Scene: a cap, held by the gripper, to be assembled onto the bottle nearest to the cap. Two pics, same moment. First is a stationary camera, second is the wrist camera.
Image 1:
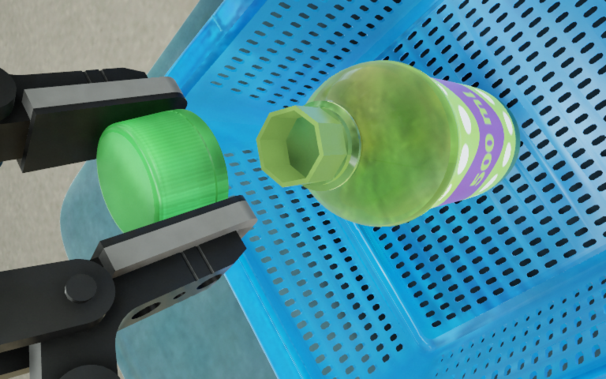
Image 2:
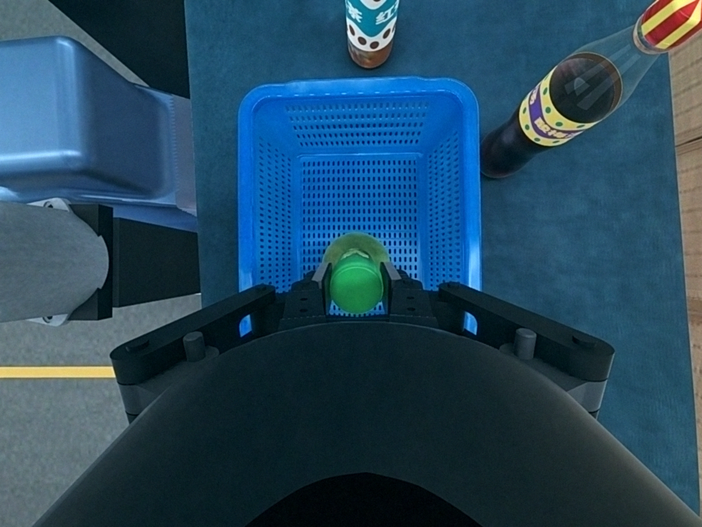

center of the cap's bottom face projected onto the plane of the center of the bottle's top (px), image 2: (356, 276)
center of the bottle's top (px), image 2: (355, 267)
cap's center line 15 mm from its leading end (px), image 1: (137, 183)
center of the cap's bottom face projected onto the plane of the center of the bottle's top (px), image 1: (274, 163)
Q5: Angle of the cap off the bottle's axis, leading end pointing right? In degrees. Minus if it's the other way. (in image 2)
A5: -2
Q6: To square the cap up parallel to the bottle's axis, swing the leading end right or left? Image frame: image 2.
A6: right
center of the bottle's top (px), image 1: (288, 147)
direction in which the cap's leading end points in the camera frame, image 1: [0.69, -0.25, 0.68]
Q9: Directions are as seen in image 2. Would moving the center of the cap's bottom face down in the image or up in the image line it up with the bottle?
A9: up
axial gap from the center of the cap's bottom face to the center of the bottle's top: 35.7 mm
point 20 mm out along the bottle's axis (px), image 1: (246, 148)
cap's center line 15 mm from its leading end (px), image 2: (356, 288)
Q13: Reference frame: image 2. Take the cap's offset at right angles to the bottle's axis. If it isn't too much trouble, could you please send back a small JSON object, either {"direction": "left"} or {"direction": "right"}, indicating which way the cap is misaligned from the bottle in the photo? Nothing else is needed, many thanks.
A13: {"direction": "right"}
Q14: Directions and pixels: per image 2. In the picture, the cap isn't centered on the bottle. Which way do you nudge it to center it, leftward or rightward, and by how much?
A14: Leftward, 1.0 mm
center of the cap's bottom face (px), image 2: (356, 279)
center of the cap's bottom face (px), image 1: (191, 169)
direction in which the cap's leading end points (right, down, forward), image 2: [0.00, -0.27, 0.96]
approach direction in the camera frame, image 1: [0.54, -0.08, 0.83]
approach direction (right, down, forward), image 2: [0.03, 0.01, 1.00]
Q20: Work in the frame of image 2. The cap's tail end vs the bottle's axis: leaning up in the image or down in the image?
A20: down
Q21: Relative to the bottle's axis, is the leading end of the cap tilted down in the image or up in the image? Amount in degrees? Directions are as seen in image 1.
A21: up, 10°
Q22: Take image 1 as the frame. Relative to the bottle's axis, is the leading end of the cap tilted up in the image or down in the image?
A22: up
